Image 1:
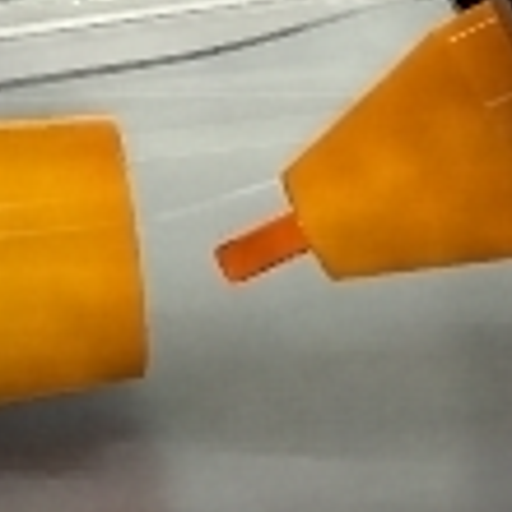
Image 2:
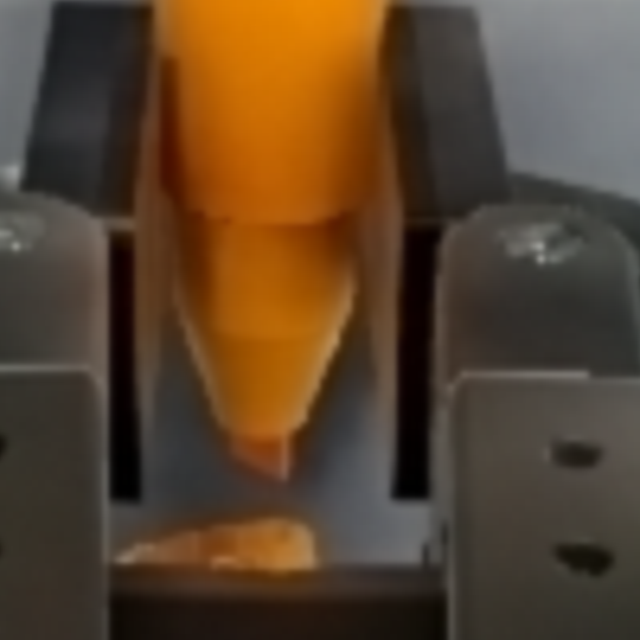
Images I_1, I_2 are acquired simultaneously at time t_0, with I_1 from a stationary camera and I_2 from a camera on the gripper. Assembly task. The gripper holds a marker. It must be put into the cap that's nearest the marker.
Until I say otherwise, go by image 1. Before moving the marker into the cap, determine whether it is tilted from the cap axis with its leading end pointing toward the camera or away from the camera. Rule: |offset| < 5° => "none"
away

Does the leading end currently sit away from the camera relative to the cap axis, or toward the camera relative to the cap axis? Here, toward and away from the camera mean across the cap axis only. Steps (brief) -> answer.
Image 1: leading end at (224, 265), cap at (128, 246)
Image 2: leading end at (266, 474), cap at (211, 545)
Let g be the gap along the axis, d the offset away from image 1's camera, and s the offset downward in image 1
s ≈ 1.8 mm
In image 1 it looks 5.3 mm out along the axis: 1.0 g - 0.07 d = 5.3
In image 2 it looks 5.4 mm across the axis (right is positive): -0.96 d + 0.29 s = 5.4
Solving: g = 4.9 mm, d = -5.1 mm
So: toward

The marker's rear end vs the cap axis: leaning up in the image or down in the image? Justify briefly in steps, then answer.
Leading end at (224, 265)
10 mm back along its center line: (387, 189)
If it were straight, that would be at (397, 244)
The difference has a component of 55.4 px up in the image
At about 17.66 px/mm, that's 55.4 / 17.66 = 3.1 mm
Its rear end leans asin(3.1 / 10) = 18° that way, so its leading end points down in the image
So: up

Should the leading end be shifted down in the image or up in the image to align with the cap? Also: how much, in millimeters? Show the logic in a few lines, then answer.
Leading end at (224, 265), cap at (128, 246)
Gap along the axis ≈ 4.9 mm
Pushed straight in, it lands at (138, 276)
Its miss has a component of 30.7 px down in the image
Scale that way ≈ 17.01 px/mm
Offset = 30.7 / 17.01 = 1.8 mm
So: up, 1.8 mm

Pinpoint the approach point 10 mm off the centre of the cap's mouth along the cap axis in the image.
(292, 226)

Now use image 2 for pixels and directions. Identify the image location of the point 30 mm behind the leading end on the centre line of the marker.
(276, 135)

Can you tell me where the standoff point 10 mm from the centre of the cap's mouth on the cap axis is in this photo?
(190, 425)

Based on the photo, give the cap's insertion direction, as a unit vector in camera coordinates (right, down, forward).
[0.16, 0.98, 0.10]

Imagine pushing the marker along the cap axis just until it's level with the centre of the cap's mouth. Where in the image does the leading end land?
(276, 532)

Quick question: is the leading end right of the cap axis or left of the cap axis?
right

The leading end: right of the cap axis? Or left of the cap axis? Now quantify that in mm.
right, 5.4 mm

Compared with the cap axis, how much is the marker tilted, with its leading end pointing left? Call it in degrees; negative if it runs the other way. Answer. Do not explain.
+10

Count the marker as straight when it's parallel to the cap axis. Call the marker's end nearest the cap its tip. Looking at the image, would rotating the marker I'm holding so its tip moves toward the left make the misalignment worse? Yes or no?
Yes
